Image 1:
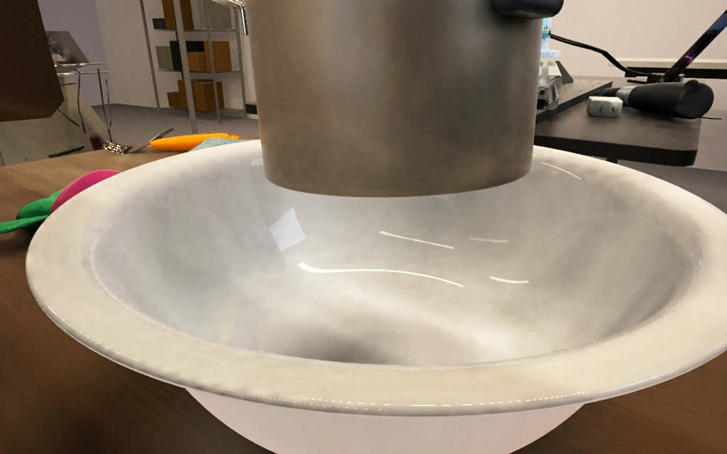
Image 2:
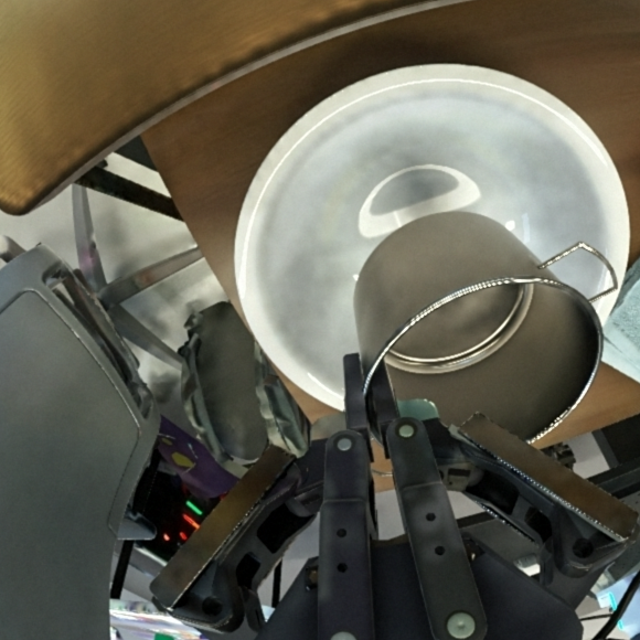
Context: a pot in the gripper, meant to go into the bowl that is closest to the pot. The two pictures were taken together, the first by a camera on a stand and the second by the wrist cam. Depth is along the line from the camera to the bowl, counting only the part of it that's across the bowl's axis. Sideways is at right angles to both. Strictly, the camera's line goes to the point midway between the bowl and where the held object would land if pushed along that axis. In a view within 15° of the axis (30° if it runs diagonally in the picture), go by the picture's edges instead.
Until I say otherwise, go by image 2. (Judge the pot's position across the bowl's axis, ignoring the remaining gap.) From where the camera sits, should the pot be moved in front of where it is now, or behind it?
in front
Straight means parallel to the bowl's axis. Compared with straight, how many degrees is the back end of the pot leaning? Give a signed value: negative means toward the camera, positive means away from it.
+2.8°
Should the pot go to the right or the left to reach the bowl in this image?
The right
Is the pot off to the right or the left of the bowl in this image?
The left
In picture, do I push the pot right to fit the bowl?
Yes
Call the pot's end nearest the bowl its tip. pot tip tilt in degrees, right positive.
-4.8
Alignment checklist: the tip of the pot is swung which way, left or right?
left
